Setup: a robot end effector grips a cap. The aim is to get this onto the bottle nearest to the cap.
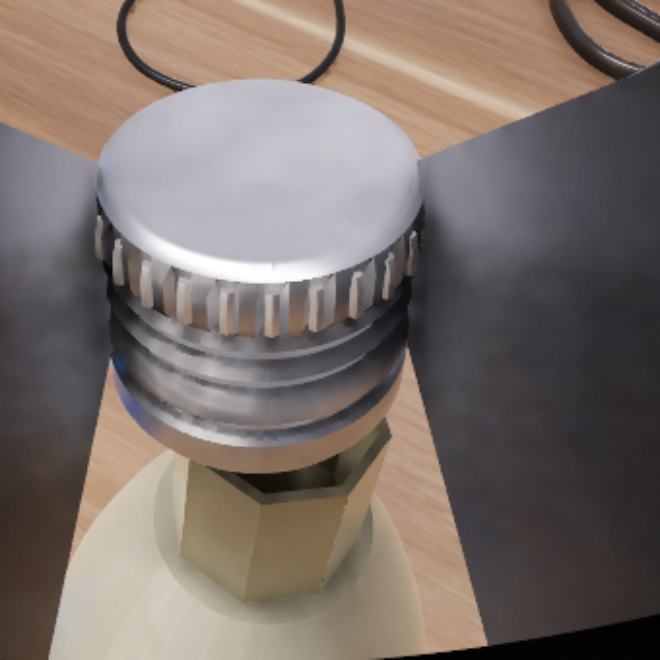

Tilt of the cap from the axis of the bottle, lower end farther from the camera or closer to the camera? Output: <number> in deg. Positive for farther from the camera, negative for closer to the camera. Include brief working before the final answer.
If it were straight, the cap would be seen about 38° from end-on
It's seen about 41° from end-on
Its top leans 41 - 38 = 3° farther from the camera, so its lower end points closer to the camera
So: -3
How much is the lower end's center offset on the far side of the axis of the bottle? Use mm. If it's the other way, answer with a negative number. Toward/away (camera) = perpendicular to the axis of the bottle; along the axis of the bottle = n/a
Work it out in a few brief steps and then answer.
Lower end at [257, 358], bottle at [285, 410]
Gap along the axis ≈ 15.3 mm
Pushed straight on, it lands at [245, 433]
Its miss has a component of 30.8 px closer to the camera
Scale that way ≈ 6.61 px/mm
Offset = 30.8 / 6.61 = 4.7 mm
So: -4.7
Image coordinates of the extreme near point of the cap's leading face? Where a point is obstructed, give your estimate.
[232, 479]
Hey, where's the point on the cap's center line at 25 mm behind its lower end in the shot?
[260, 189]
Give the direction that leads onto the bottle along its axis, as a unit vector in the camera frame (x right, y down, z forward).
[-0.11, 0.75, 0.66]
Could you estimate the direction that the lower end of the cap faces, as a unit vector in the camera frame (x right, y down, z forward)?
[-0.02, 0.79, 0.62]
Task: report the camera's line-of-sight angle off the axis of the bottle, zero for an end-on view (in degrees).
36°
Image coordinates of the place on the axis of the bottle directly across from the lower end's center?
[300, 334]
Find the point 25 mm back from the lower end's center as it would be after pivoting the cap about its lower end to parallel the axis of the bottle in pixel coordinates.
[283, 200]
